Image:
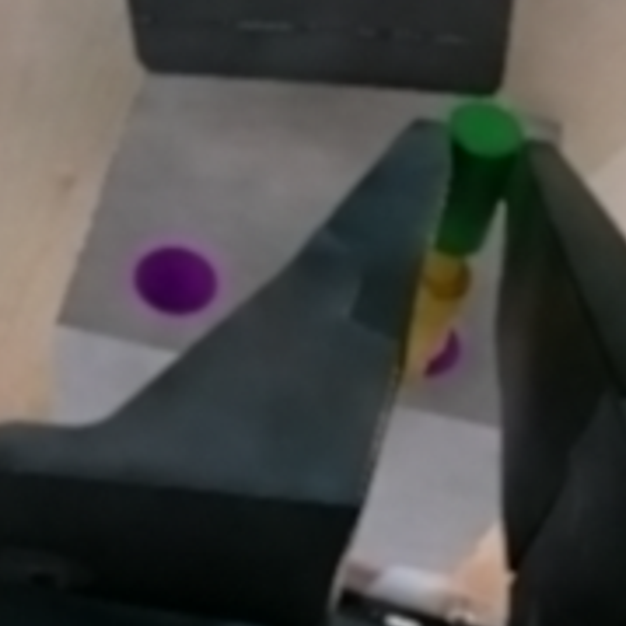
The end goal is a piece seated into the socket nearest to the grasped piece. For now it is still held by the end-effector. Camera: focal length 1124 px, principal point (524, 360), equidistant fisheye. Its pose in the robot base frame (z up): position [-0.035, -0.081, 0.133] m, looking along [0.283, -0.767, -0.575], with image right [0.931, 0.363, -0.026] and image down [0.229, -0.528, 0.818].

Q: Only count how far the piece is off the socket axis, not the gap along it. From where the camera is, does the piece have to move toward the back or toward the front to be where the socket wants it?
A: back
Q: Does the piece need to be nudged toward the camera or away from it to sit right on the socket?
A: Away from it
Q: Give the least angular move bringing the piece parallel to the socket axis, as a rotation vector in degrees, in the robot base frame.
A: [1, 0, -7]
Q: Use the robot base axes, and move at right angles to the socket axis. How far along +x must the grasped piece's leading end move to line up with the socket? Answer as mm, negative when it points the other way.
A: 1.8
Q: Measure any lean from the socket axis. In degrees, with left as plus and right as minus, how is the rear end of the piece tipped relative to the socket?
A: +7°
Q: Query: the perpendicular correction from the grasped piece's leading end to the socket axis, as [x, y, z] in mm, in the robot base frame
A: [1.8, 0.0, -9.1]
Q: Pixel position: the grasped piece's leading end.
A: (405, 381)
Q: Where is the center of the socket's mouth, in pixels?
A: (419, 340)
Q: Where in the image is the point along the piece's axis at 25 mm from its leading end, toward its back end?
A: (436, 283)
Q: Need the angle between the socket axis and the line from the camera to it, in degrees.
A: 38
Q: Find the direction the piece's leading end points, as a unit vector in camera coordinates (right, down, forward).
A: [-0.25, 0.56, 0.79]
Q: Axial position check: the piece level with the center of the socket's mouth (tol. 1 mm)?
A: yes
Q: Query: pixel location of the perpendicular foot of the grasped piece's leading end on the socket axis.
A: (421, 337)
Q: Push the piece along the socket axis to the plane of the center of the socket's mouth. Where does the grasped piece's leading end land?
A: (404, 384)
